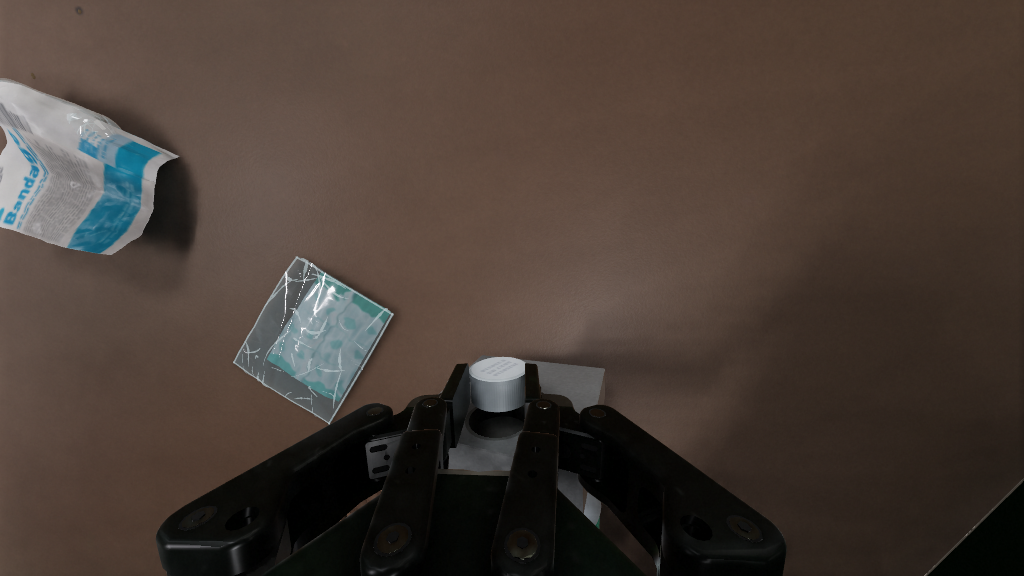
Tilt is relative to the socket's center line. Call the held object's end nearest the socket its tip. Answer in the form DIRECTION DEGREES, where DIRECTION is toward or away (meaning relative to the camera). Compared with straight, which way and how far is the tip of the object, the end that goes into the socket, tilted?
toward 2

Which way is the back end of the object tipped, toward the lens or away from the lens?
Away from the lens

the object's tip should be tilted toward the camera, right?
no

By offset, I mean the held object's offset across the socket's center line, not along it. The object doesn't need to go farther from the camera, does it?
No, it doesn't.

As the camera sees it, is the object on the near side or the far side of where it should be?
the far side

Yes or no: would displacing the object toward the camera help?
Yes

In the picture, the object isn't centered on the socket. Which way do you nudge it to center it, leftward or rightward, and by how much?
Leftward, 1.6 mm
